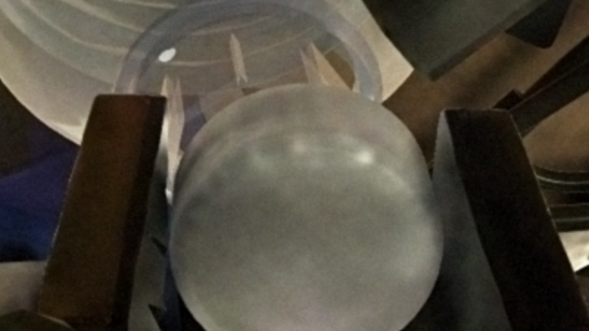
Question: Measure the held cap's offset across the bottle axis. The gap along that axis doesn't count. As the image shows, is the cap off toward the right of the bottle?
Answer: Yes
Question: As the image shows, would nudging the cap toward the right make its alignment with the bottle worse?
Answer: Yes
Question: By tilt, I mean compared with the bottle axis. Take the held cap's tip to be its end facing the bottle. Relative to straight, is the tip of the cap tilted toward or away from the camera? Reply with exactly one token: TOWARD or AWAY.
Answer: AWAY
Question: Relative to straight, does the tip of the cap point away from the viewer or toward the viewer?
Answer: away
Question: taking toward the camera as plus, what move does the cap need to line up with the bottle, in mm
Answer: +2 mm
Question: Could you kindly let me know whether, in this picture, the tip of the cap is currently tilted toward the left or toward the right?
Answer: The tip is tilted toward the right.
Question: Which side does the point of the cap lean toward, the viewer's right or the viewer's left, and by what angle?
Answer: The viewer's right, 6°
